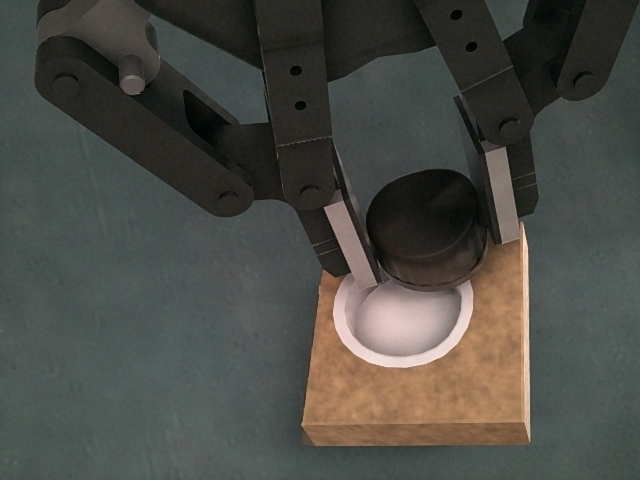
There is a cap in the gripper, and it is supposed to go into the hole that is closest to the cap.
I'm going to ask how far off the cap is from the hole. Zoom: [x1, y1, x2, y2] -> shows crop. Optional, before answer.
[250, 100, 590, 440]
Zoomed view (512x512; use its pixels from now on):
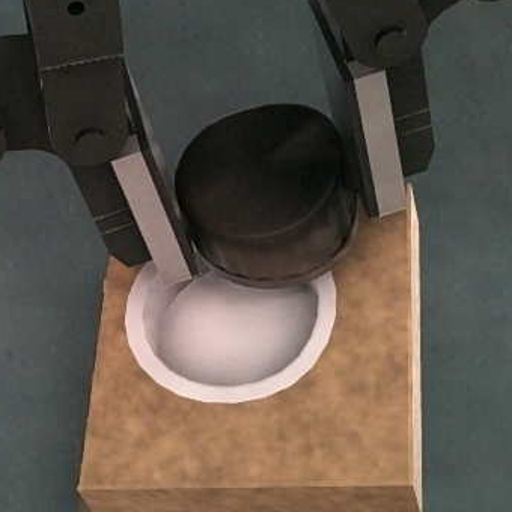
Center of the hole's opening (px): (231, 306)
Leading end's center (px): (276, 217)
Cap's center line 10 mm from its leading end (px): (266, 186)
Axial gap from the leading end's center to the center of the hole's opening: 5.0 mm
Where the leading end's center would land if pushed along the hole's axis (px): (281, 233)

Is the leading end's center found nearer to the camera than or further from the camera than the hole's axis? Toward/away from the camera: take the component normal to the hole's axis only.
Further

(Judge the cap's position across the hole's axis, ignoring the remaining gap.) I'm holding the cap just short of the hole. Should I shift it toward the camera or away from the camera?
I should shift it toward the camera.

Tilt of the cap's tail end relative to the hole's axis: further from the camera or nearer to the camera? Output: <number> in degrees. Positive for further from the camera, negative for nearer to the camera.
-1

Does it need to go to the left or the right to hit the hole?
left
